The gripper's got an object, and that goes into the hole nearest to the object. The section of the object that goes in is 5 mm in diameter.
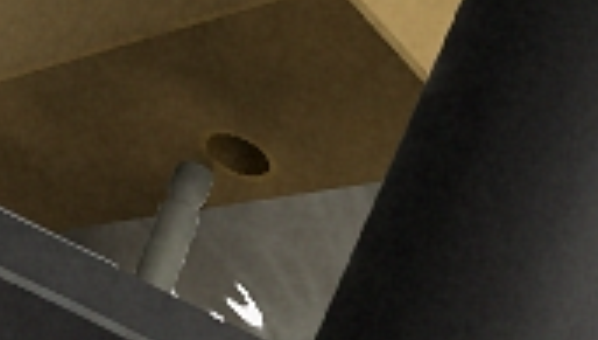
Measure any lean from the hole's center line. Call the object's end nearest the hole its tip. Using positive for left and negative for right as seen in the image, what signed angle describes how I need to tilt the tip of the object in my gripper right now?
-5°

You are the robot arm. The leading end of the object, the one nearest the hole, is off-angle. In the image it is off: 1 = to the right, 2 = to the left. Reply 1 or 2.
2

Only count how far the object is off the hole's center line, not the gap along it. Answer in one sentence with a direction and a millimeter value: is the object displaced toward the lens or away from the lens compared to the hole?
It is displaced 4.6 mm away from the lens.

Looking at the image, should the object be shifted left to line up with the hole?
No
